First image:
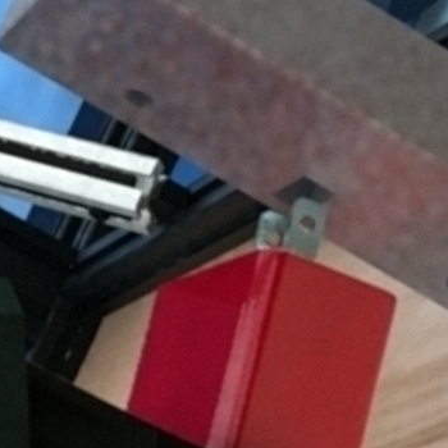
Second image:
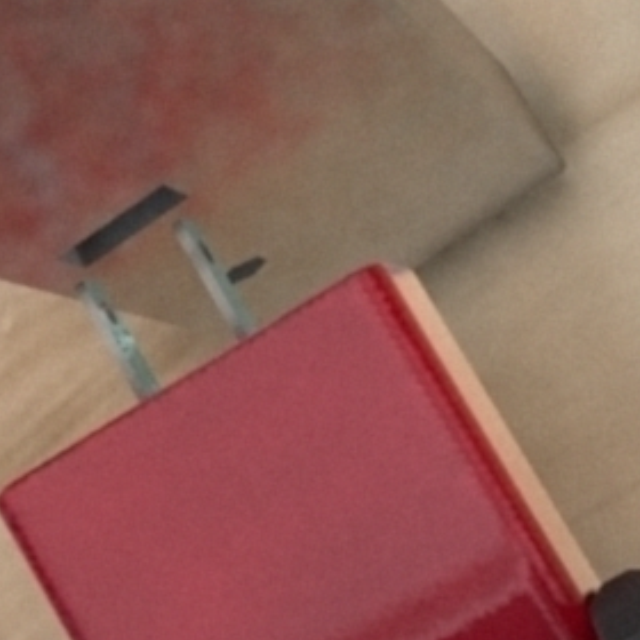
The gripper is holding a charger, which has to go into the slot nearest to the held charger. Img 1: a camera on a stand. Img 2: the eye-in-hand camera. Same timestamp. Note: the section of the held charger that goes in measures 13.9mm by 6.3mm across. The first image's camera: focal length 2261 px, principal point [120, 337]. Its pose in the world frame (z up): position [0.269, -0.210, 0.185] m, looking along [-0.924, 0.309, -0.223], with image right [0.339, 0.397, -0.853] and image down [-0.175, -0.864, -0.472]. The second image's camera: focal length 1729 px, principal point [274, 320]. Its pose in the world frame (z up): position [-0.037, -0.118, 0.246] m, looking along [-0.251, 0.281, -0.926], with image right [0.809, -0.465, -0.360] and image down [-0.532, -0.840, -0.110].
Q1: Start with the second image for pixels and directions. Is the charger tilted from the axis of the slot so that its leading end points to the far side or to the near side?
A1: Near side
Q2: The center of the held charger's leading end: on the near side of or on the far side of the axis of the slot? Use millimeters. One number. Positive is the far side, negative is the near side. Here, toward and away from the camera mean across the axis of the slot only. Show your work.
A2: The second image: leading end at [133, 251], slot at [122, 227]
The first image: leading end at [295, 208], slot at [304, 195]
Let g be the gap along the axis, d the offset away from the second image's camera, and s the offset to the right in the second image
s ≈ -0.2 mm
In the second image it looks 2.8 mm out along the axis: 0.93 g + 0.36 d = 2.8
In the first image it looks -0.5 mm across the axis (right is positive): 0.82 d + 0.57 s = -0.5
Solving: g = 3.2 mm, d = -0.5 mm
Answer: -0.5
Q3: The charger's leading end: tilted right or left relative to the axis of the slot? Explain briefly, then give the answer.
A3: Leading end at [133, 251]
30 mm back along its center line: [272, 491]
If it were straight, that would be at [260, 491]
The difference has a component of 10.0 px right
At about 9.52 px/mm, that's 10.0 / 9.52 = 1.1 mm
Its back end leans asin(1.1 / 30) = 2° that way, so its leading end points left
Answer: Left
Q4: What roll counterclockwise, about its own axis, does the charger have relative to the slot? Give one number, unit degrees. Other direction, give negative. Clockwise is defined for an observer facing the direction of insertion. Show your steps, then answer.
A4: Across its leading end, its midline runs from [81, 285] to [186, 218]
Matched to the slot, that would run from [82, 285] to [184, 217]
So it's rolled about 4° clockwise
Answer: -4
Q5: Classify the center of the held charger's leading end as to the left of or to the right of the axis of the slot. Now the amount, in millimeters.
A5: Left, 0.2 mm
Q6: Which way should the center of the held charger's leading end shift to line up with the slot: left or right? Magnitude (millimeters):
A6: Right, 0.2 mm
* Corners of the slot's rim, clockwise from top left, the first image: [270, 194], [304, 175], [338, 195], [303, 213]
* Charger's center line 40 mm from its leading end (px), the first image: [241, 418]
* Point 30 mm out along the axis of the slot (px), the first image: [240, 338]
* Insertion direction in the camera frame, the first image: [0.40, -0.86, 0.31]
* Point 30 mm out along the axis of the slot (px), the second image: [249, 464]
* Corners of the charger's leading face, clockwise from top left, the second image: [71, 284], [178, 216], [193, 219], [90, 285]
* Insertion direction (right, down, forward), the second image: [-0.46, -0.84, 0.28]
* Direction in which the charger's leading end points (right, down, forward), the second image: [-0.50, -0.86, 0.12]
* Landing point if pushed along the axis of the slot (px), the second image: [120, 227]
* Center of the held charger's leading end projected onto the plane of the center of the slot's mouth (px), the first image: [301, 193]
